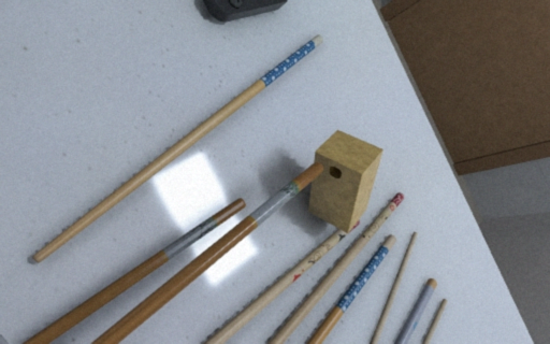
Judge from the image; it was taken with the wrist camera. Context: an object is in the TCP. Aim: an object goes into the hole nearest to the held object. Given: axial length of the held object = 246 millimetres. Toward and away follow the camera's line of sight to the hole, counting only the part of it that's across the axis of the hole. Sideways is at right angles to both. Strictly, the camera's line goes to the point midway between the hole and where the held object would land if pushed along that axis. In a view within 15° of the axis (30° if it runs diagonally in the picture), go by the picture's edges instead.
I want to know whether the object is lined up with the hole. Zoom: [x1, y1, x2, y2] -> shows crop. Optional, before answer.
[260, 100, 370, 210]
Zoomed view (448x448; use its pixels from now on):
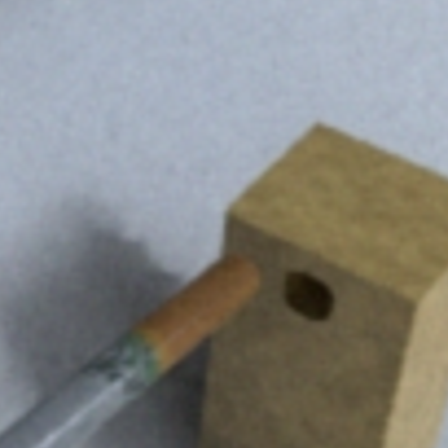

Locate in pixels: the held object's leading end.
(242, 272)

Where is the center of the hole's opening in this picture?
(308, 296)

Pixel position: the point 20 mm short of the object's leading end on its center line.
(154, 344)

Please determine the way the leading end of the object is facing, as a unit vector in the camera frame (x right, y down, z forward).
[0.66, -0.49, 0.57]

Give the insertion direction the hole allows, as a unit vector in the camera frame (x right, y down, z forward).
[0.60, -0.55, 0.58]

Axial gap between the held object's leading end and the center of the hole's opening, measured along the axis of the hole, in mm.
6.7 mm

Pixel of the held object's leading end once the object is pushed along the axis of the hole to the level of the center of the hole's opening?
(267, 247)

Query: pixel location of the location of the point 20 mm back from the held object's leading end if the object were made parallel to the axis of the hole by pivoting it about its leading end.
(162, 353)

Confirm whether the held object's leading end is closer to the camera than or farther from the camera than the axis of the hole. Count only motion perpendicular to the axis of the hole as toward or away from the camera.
Closer

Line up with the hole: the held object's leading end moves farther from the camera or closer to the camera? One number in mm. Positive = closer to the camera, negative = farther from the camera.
-1.6

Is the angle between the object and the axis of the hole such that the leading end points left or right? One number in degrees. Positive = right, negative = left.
4

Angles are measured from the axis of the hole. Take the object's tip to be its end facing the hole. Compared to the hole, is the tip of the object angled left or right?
Right.

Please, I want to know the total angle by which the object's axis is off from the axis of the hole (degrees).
4
